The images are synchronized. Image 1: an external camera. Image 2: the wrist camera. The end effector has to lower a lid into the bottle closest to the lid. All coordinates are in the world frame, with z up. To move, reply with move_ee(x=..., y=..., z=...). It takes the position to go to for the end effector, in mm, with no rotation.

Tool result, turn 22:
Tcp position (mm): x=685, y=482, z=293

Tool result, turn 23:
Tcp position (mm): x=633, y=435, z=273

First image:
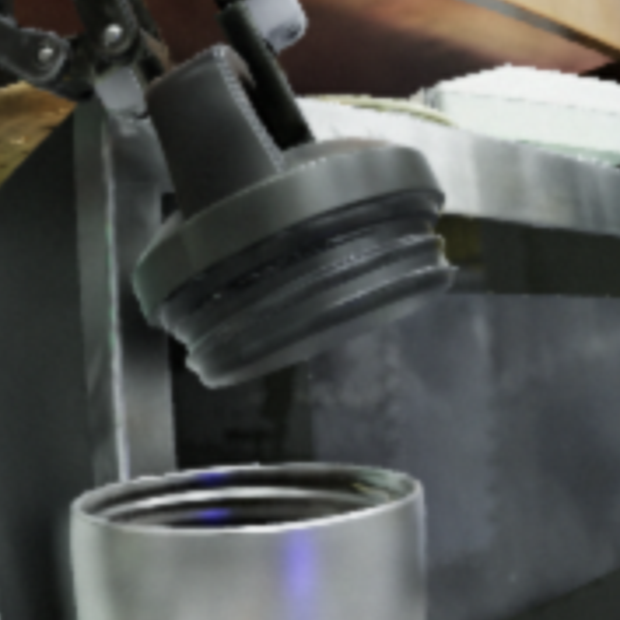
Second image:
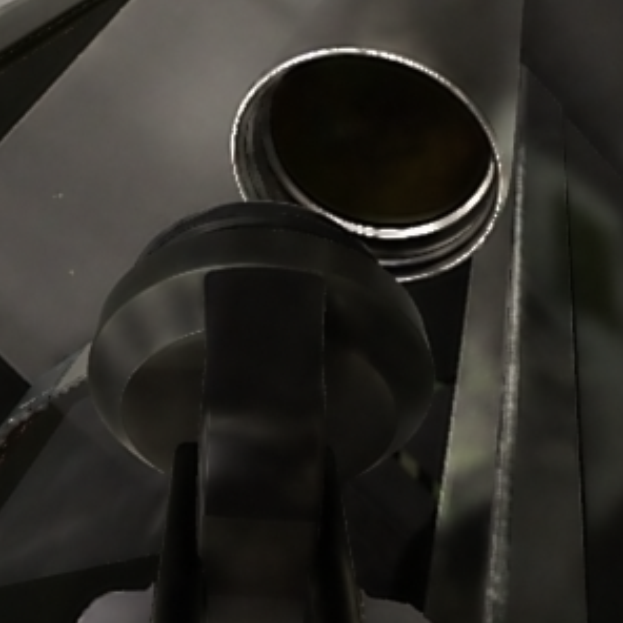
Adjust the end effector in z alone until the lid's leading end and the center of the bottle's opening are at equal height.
move_ee(x=633, y=435, z=242)
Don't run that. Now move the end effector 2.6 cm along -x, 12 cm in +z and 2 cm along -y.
move_ee(x=607, y=415, z=393)
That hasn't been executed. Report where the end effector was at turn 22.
x=685, y=482, z=293
